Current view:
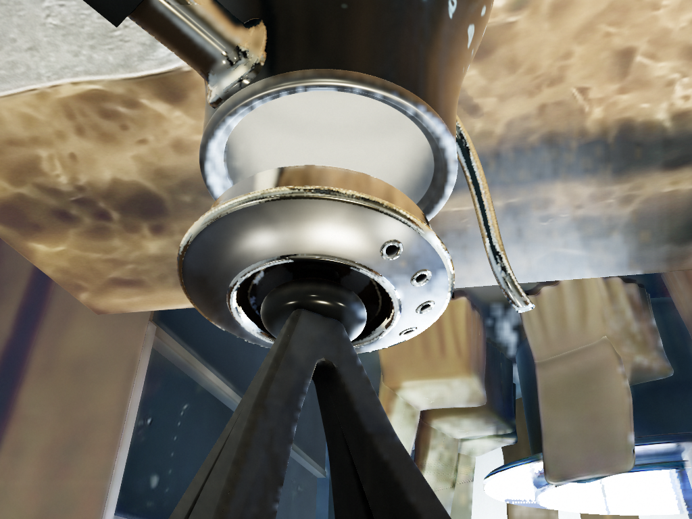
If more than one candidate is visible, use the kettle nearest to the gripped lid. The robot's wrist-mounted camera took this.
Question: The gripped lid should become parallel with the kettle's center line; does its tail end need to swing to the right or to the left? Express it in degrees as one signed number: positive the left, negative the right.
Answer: -1
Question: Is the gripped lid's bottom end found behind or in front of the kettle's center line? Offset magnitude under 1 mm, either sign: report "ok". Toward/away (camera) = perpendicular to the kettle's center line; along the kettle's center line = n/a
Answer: In front
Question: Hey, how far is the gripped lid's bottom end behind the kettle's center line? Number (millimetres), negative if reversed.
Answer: -11
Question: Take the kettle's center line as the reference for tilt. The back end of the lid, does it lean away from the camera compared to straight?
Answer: No
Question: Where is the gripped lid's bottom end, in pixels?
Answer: (319, 249)
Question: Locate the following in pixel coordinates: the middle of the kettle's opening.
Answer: (328, 183)
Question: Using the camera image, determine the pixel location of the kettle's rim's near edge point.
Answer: (333, 88)
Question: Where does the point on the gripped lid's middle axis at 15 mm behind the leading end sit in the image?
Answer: (315, 289)
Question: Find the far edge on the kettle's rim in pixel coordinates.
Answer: (324, 248)
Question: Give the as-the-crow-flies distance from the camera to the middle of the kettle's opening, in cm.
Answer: 19.8 cm
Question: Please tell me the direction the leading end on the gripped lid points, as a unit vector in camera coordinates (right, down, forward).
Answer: [0.03, -0.78, 0.62]
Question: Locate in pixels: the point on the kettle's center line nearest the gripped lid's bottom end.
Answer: (324, 268)
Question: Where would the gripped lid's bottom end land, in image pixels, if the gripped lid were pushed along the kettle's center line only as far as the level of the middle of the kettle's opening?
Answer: (324, 161)
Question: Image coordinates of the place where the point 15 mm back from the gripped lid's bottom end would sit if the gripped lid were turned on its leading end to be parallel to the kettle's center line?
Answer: (317, 292)
